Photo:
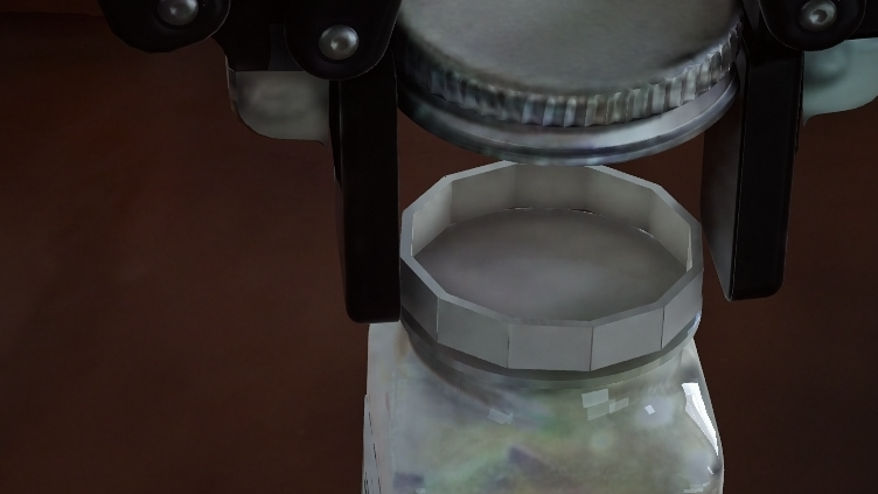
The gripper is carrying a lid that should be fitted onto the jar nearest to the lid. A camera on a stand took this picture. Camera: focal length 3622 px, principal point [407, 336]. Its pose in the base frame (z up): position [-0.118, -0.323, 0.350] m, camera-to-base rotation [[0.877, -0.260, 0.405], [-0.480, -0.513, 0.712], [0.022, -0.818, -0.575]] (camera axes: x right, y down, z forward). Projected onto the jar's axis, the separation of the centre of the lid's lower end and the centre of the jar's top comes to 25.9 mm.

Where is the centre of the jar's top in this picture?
[551, 239]
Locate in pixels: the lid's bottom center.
[558, 60]
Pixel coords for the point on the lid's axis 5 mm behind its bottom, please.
[561, 25]
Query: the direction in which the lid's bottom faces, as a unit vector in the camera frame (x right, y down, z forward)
[-0.02, 0.77, 0.63]
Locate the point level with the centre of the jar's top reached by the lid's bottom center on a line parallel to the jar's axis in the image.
[549, 240]
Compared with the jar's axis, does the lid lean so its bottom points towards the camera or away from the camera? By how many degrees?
Away, 4°
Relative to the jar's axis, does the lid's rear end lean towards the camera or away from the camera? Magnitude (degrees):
Towards, 4°
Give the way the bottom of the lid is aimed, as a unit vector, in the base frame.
[0.04, 0.06, -1.00]
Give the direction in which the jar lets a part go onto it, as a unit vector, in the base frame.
[0.00, 0.00, -1.00]
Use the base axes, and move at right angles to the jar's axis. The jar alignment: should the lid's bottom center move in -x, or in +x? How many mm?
0 mm
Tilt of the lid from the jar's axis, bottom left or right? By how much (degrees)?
0°
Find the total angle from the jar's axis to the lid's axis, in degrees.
4°
